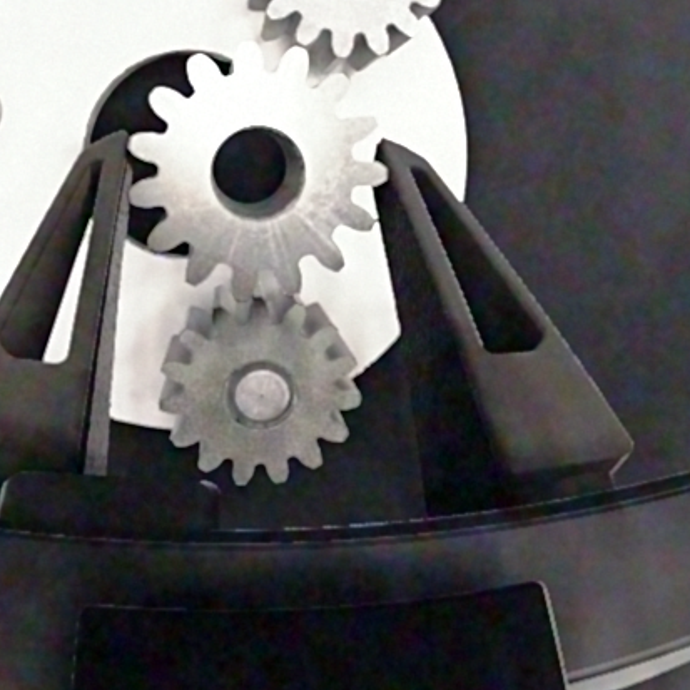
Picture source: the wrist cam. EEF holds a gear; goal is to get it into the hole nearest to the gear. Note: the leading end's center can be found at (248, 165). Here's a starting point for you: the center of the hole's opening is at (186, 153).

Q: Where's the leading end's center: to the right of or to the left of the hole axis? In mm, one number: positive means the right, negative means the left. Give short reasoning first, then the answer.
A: Leading end at (248, 165), hole at (186, 153)
Gap along the axis ≈ 26.7 mm
Pushed straight in, it lands at (245, 166)
Its miss has a component of 59.1 px to the right
Scale that way ≈ 4.24 px/mm
Offset = 59.1 / 4.24 = 13.9 mm
Answer: 13.9
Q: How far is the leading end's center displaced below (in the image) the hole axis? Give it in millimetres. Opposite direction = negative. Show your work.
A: Leading end at (248, 165), hole at (186, 153)
Gap along the axis ≈ 26.7 mm
Pushed straight in, it lands at (245, 166)
Its miss has a component of 12.9 px toward the bottom of the picture
Scale that way ≈ 4.24 px/mm
Offset = 12.9 / 4.24 = 3.0 mm
Answer: 3.0
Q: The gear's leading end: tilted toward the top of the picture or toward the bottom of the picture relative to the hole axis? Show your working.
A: Leading end at (248, 165)
20 mm back along its center line: (255, 170)
If it were straight, that would be at (251, 165)
The difference has a component of 5.3 px toward the bottom of the picture
At about 5.97 px/mm, that's 5.3 / 5.97 = 0.9 mm
Its back end leans asin(0.9 / 20) = 3° that way, so its leading end points toward the top of the picture
Answer: Up
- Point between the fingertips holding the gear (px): (253, 148)
